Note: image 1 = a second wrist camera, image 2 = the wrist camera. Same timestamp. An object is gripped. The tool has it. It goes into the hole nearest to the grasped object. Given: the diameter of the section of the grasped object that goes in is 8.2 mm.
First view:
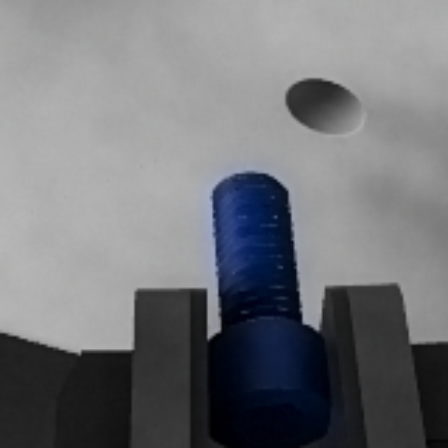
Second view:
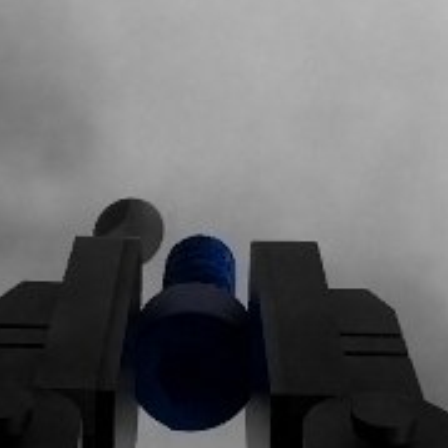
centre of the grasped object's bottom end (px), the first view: (250, 195)
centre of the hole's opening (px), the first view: (324, 108)
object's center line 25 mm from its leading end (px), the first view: (268, 397)
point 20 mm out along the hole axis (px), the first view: (273, 246)
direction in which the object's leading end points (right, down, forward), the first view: [-0.06, -0.79, 0.61]
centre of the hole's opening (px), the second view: (128, 233)
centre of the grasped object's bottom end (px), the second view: (200, 267)
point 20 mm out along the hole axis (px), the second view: (181, 286)
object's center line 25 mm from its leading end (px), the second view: (192, 360)
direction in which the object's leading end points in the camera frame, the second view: [0.03, -0.16, 0.99]
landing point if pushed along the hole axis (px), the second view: (161, 231)
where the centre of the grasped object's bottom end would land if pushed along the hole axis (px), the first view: (288, 98)

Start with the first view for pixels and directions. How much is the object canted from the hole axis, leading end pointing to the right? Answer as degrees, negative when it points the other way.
-21

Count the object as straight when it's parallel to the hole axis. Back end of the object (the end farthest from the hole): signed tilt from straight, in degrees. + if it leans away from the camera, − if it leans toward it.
-7°

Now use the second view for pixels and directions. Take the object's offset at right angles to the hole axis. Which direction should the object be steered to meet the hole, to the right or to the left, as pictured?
It should be steered to the left.

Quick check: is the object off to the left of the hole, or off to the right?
It's off to the right.
